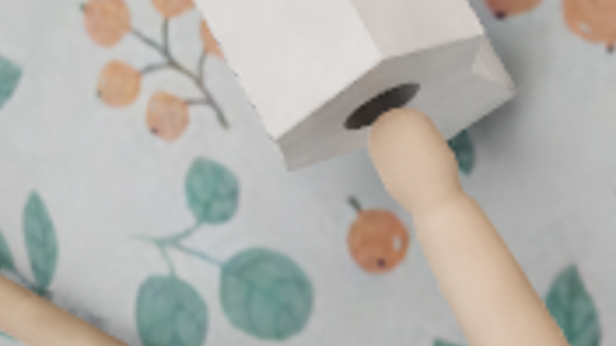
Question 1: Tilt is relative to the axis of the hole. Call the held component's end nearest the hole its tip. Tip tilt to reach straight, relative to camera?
15.2° toward the camera.
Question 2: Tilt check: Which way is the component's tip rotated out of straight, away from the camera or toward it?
The tip is rotated 15.2° away from the camera.
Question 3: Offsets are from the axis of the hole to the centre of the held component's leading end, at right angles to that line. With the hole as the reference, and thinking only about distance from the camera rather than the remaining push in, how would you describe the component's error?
Closer to the camera than the target
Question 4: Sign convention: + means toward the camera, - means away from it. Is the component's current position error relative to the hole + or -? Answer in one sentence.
The error is +.
